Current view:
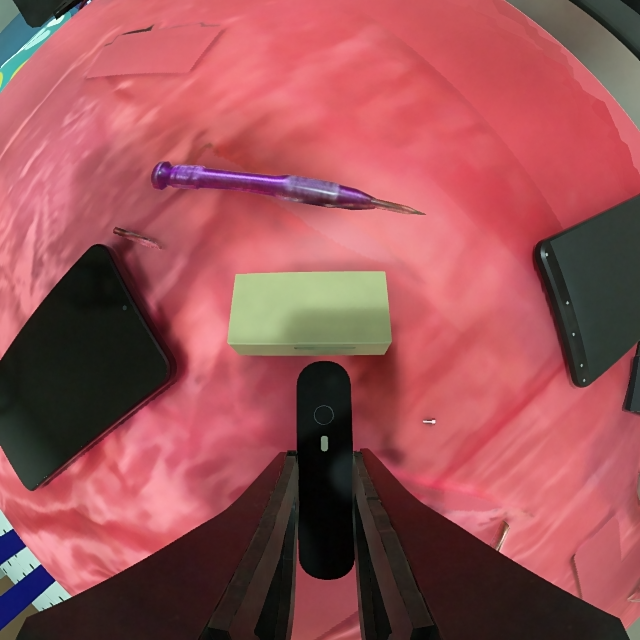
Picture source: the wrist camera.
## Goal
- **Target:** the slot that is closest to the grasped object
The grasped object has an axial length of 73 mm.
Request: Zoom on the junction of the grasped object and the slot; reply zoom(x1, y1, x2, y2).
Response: zoom(160, 310, 450, 600)
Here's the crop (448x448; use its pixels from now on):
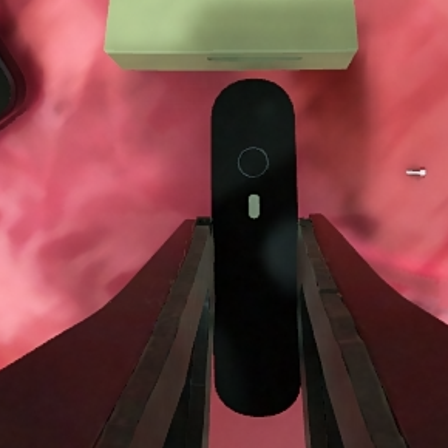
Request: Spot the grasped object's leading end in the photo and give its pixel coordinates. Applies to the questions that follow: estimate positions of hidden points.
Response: [251, 79]
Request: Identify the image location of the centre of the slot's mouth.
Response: [254, 59]
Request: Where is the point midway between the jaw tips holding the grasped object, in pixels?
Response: [254, 241]
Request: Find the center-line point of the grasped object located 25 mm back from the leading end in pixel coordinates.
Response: [254, 198]
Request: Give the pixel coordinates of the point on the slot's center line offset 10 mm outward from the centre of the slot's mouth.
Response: [254, 108]
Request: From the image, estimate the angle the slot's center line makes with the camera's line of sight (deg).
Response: 73
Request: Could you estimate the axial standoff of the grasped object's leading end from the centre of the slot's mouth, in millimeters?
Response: 2
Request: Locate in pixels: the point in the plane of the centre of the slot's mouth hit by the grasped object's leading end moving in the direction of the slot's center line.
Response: [251, 68]
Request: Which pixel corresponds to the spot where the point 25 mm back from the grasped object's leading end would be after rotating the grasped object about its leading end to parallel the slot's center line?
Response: [251, 198]
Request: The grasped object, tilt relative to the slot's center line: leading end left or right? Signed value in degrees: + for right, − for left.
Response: -1
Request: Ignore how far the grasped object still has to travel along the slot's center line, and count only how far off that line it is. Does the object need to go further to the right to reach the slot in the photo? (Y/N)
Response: Y
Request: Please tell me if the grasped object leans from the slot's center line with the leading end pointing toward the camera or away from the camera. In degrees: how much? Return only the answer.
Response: 1 degree toward
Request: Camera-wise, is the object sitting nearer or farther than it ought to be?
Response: farther
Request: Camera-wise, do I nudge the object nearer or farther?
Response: nearer
